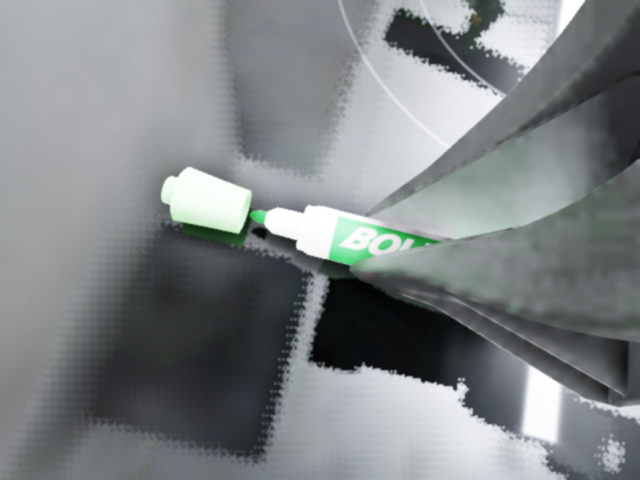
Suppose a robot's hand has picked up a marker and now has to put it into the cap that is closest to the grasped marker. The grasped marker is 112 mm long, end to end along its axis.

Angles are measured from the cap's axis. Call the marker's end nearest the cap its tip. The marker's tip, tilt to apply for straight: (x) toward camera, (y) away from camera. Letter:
x
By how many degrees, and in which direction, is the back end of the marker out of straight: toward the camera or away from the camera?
7°, toward the camera
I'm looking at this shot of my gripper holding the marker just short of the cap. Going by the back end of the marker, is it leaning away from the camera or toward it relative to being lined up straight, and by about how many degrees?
Toward the camera, 7°
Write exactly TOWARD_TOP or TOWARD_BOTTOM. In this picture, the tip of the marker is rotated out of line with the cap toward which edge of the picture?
TOWARD_BOTTOM
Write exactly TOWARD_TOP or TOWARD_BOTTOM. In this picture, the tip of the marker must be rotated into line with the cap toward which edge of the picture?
TOWARD_TOP
